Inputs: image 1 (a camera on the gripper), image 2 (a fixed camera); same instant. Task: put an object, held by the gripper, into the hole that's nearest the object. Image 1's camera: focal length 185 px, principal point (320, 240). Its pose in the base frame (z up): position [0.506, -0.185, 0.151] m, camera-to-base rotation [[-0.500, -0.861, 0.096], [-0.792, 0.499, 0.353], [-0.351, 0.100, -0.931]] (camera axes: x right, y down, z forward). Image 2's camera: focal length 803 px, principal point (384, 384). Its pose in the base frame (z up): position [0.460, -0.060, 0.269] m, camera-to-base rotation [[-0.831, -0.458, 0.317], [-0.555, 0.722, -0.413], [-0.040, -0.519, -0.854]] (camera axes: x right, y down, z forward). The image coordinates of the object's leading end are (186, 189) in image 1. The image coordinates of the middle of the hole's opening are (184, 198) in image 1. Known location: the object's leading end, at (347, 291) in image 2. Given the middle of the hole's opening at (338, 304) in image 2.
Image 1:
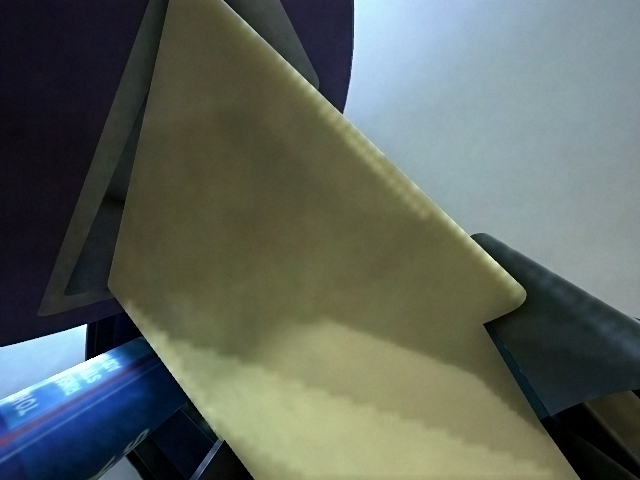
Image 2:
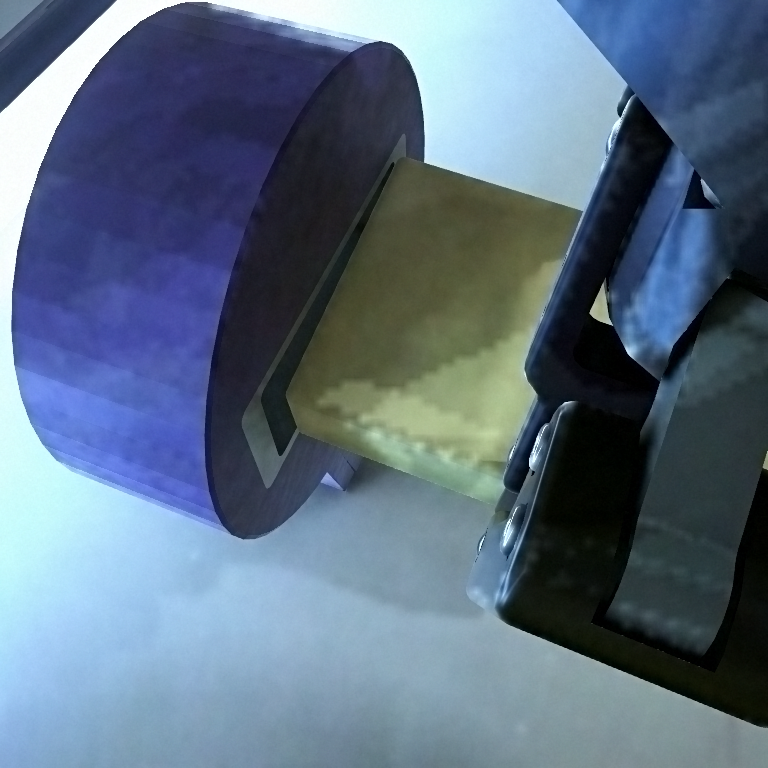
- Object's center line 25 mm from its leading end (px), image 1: (252, 266)
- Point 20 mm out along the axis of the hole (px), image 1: (228, 257)
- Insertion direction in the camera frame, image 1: [-0.65, -0.74, 0.16]
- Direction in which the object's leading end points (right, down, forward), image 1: [-0.68, -0.73, 0.10]
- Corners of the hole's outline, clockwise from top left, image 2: (394, 158), (397, 236), (280, 459), (259, 397)
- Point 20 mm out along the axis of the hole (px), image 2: (418, 329)
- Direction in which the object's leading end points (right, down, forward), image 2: [-0.93, -0.33, 0.17]
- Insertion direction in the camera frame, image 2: [-0.92, -0.31, 0.23]
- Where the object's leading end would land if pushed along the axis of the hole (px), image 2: (344, 290)
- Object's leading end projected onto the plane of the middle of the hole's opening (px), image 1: (184, 187)
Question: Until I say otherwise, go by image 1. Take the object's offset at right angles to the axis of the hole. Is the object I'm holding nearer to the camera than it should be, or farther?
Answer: It's nearer than it should be.
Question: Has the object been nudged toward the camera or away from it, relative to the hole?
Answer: Toward it
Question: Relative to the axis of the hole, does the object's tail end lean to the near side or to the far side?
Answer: Far side
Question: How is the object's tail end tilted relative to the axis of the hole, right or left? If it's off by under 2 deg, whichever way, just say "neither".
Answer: Right
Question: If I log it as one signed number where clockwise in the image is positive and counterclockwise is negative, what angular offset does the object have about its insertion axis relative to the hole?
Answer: -8°
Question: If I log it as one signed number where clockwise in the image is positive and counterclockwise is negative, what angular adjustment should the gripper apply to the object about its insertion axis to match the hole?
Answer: 8°
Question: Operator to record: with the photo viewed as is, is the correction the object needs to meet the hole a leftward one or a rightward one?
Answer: Leftward
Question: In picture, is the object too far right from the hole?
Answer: Yes
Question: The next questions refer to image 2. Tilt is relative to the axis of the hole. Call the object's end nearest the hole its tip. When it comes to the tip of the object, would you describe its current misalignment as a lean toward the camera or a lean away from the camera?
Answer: Toward
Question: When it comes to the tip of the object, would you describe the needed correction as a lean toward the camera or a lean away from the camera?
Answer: Away
